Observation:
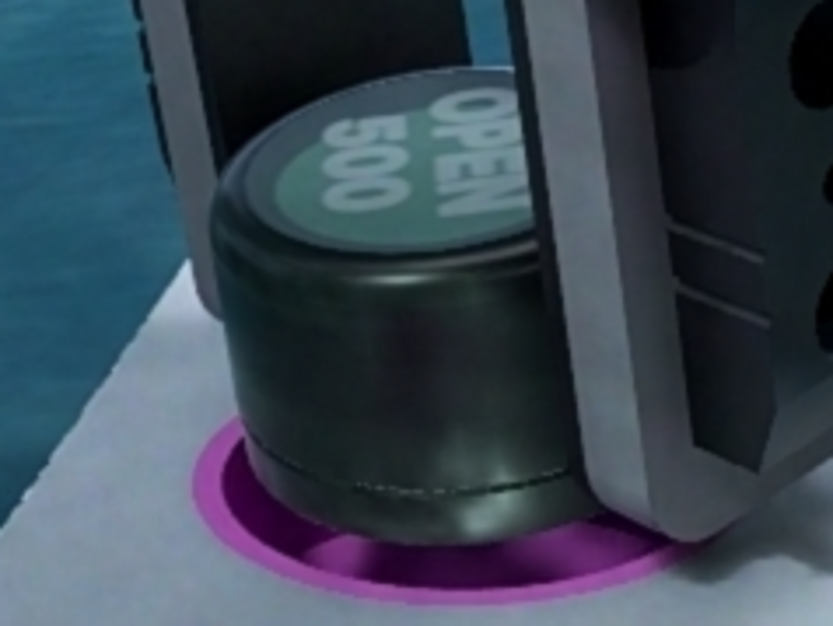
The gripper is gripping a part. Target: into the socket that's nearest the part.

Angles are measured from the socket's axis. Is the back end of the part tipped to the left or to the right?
left
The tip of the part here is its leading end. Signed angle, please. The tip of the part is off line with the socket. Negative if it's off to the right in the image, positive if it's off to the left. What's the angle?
-5°
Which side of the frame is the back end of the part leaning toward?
Left
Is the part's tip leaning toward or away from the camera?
It's leaning away from the camera.
